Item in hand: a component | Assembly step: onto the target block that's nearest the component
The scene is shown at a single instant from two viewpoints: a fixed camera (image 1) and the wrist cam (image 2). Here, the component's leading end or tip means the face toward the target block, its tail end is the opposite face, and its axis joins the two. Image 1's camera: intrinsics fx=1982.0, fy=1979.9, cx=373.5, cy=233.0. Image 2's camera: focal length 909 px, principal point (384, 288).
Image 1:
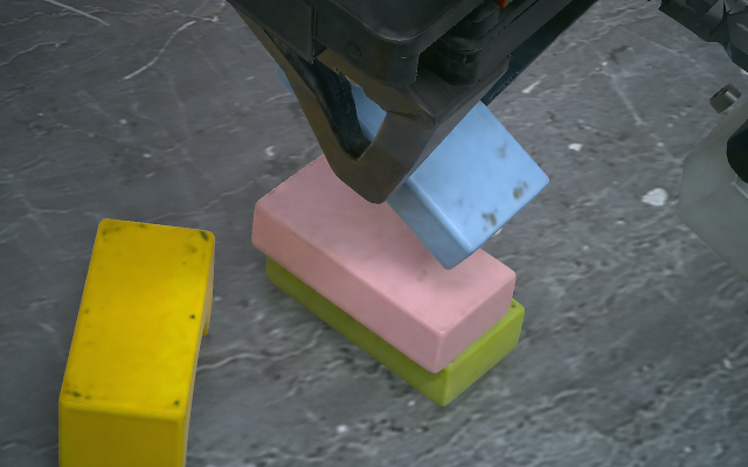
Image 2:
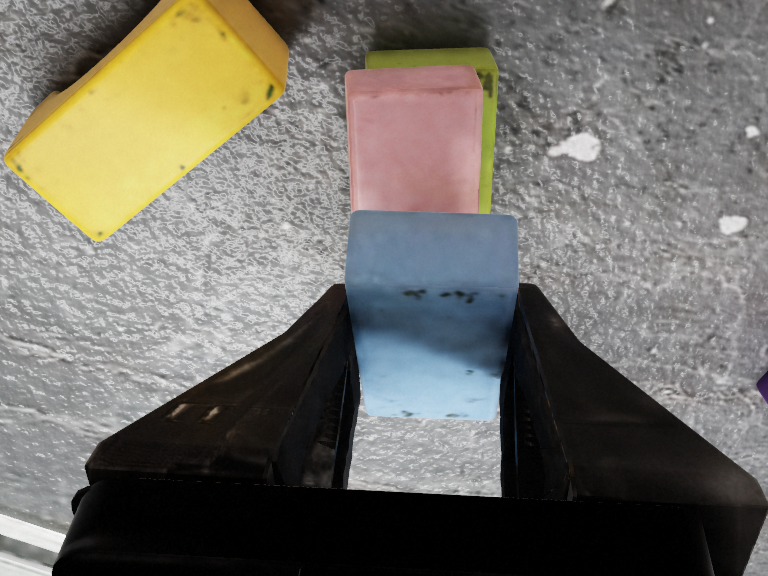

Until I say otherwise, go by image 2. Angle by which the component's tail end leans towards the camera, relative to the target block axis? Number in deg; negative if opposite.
-26
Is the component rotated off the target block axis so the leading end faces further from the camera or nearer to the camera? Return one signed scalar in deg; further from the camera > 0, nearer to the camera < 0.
-26
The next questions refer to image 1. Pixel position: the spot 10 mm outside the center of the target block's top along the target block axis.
(389, 207)
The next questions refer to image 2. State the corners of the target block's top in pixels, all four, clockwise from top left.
(345, 93), (485, 86), (476, 319), (357, 326)
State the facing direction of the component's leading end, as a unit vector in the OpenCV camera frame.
[0.06, -0.87, 0.48]
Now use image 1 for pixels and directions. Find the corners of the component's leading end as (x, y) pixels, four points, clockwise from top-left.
(270, 73), (355, 5), (526, 201), (446, 274)
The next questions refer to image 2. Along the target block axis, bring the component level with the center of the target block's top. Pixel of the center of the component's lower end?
(416, 215)
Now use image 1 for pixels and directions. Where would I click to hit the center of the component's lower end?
(400, 138)
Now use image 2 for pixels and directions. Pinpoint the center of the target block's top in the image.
(416, 215)
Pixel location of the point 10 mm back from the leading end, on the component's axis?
(431, 339)
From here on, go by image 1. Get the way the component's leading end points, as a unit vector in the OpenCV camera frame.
[-0.35, 0.30, 0.89]
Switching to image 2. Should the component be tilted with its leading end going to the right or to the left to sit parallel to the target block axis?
Left
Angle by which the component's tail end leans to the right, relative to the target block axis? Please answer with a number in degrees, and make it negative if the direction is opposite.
-12
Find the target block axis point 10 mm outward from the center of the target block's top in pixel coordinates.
(420, 237)
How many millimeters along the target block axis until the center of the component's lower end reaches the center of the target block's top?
33 mm
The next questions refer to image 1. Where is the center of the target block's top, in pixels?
(385, 236)
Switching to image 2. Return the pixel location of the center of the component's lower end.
(432, 294)
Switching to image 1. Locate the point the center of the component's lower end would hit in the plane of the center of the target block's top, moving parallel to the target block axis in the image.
(384, 236)
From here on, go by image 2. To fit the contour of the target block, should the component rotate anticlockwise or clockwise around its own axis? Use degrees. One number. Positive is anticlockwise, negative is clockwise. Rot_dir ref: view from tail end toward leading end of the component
-1
